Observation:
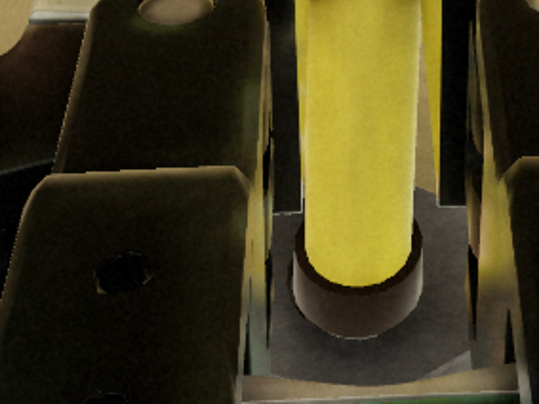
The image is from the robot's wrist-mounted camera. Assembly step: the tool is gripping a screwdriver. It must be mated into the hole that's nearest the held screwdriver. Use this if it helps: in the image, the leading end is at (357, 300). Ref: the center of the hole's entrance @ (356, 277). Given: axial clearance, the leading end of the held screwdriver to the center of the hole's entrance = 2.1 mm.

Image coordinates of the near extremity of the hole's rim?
(353, 335)

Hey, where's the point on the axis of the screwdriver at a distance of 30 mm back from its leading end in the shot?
(361, 99)

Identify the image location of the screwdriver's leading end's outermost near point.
(355, 347)

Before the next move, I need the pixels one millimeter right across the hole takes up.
9.0

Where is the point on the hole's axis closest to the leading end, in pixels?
(356, 264)

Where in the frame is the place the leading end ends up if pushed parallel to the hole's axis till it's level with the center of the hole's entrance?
(357, 313)

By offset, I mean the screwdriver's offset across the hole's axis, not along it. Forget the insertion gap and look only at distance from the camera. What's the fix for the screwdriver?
Move it away from the camera.

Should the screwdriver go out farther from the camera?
Yes

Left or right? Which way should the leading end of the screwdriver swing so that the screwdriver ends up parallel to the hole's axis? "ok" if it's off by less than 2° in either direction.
ok
